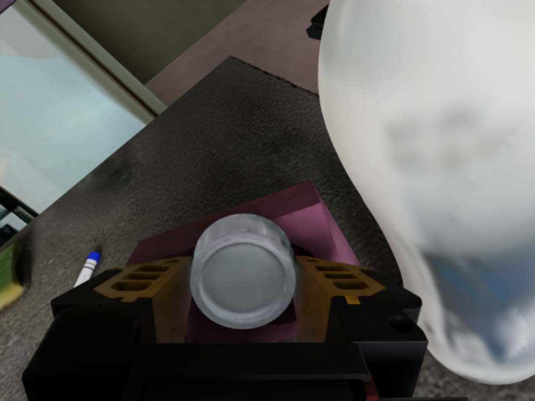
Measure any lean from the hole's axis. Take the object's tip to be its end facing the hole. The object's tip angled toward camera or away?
away
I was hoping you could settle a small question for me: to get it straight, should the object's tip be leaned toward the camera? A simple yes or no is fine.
Yes
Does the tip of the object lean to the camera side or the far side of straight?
It leans to the far side, by 8°.
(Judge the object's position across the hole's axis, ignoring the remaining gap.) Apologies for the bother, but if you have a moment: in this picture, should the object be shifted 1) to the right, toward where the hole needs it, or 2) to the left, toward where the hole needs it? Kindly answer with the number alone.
1
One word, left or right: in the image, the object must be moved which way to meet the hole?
right
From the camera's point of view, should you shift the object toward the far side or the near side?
The far side
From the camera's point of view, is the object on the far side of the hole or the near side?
The near side
